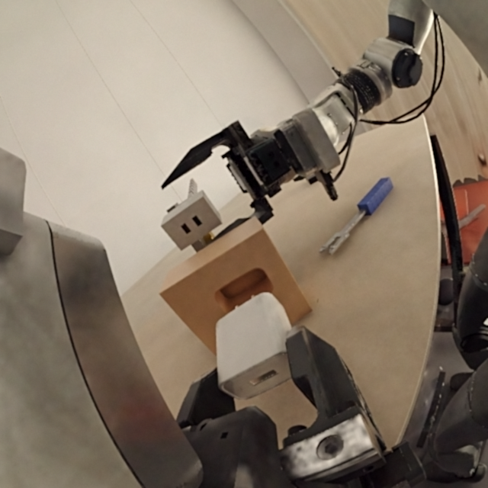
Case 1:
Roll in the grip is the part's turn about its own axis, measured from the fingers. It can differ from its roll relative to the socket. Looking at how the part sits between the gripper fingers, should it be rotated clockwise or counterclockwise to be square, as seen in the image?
Clockwise

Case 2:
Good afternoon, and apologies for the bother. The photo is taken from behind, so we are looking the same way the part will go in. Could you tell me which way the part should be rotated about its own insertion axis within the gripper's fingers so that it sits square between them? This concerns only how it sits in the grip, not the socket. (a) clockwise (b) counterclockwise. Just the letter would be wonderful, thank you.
a

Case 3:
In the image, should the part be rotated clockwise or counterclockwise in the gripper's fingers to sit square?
clockwise

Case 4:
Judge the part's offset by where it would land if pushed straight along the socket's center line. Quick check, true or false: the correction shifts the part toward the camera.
False

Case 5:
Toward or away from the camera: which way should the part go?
Away from the camera

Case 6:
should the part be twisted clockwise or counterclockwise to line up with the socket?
clockwise

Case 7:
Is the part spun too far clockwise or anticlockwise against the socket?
anticlockwise

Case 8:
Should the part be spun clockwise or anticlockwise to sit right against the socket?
clockwise

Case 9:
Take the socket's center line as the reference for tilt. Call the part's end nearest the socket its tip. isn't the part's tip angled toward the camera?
yes

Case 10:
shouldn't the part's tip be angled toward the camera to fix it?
no
